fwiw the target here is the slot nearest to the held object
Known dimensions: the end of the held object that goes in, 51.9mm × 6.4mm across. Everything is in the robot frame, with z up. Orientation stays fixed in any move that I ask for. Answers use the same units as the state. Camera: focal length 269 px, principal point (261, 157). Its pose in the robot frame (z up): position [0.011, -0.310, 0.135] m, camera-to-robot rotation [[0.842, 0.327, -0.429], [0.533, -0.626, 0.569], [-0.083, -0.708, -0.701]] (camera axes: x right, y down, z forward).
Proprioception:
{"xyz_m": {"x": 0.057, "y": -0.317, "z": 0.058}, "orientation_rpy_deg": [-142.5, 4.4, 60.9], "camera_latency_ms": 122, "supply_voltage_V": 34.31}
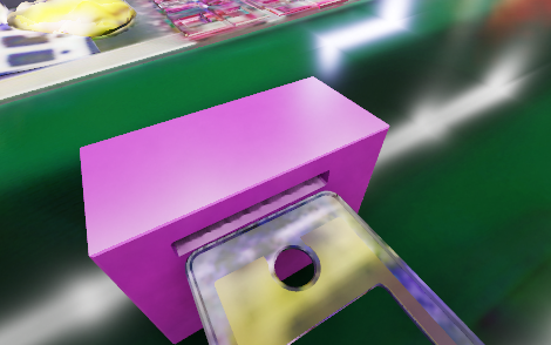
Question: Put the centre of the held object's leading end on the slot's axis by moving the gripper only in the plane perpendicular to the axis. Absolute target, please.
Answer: {"x": 0.057, "y": -0.317, "z": 0.063}

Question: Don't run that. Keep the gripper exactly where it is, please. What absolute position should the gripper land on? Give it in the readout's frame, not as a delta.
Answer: {"x": 0.057, "y": -0.317, "z": 0.058}

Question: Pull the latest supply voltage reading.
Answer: 34.31 V
